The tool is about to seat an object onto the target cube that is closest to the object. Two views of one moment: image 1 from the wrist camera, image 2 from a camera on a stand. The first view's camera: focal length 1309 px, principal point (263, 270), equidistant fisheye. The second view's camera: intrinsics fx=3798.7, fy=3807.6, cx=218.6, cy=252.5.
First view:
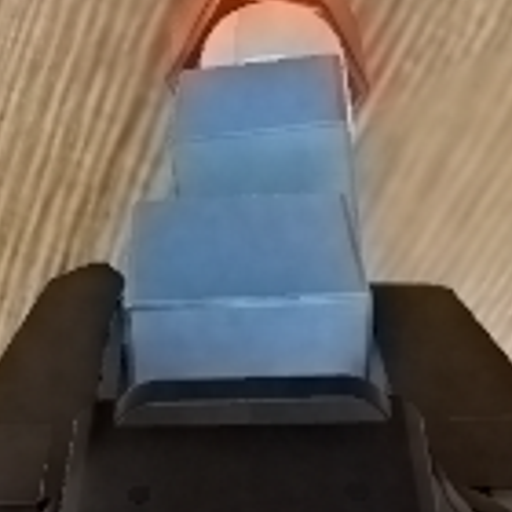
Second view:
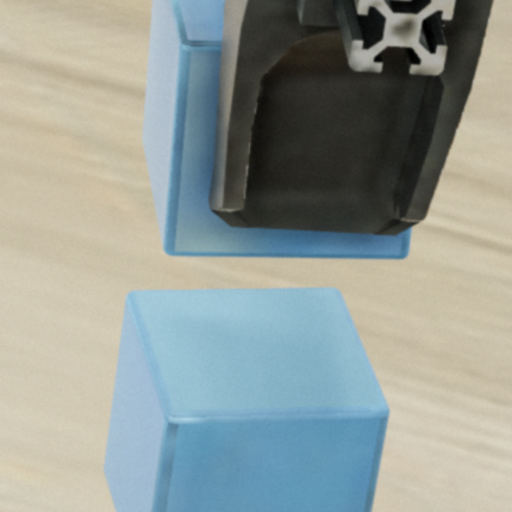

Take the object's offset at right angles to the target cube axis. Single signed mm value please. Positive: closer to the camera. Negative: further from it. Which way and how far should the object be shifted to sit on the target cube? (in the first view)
-1.5

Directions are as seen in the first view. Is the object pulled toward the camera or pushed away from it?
pulled

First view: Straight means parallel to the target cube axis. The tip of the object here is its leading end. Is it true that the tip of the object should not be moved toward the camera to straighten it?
No

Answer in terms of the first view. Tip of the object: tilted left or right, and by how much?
Left by 3°

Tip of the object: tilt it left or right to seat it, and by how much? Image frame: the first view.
Right by 3°

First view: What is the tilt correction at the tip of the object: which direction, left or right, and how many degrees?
Right, 3°

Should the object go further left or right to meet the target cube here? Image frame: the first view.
right

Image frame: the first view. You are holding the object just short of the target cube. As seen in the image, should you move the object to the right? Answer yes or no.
Yes

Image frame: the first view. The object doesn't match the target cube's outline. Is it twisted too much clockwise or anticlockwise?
clockwise

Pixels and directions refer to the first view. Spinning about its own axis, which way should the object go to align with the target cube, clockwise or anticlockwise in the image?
It should go anticlockwise.

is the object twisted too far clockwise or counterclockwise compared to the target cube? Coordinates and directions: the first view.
clockwise
